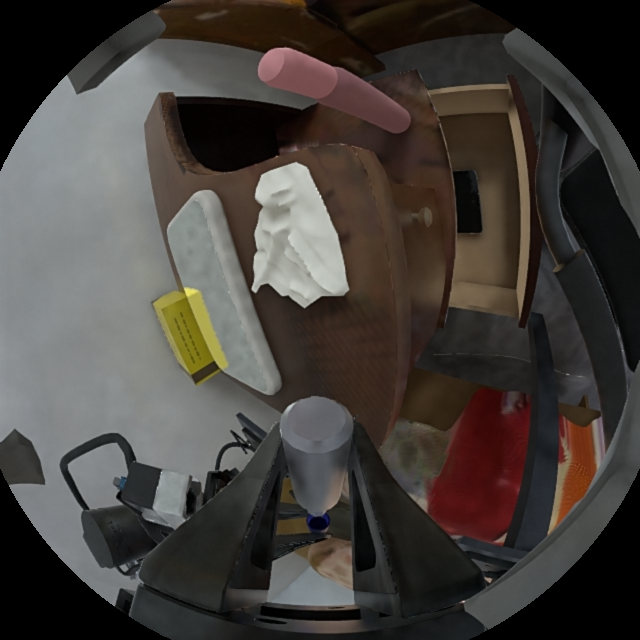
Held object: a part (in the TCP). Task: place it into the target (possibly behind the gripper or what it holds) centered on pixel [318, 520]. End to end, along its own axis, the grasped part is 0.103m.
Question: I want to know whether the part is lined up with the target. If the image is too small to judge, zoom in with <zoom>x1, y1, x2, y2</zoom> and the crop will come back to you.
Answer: <zoom>270, 450, 370, 550</zoom>
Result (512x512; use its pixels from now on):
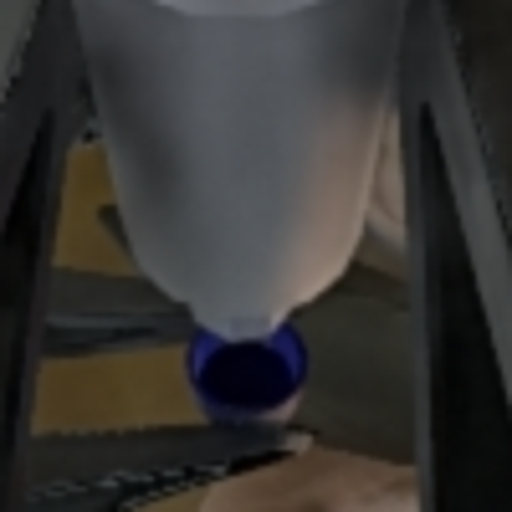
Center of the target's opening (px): (246, 361)
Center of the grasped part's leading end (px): (240, 295)
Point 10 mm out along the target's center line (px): (247, 349)
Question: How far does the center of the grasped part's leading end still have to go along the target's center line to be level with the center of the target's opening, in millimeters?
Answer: Hard to tell from nearly end-on: about 9 to 30 mm. A look from the side would help.
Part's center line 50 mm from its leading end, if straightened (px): (241, 176)
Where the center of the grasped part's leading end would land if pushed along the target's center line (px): (240, 335)
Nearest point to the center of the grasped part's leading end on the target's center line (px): (248, 325)
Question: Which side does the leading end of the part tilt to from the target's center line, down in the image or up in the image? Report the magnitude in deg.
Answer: Down, 3 degrees
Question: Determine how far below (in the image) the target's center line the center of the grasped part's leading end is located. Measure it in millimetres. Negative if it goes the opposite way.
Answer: -4.4
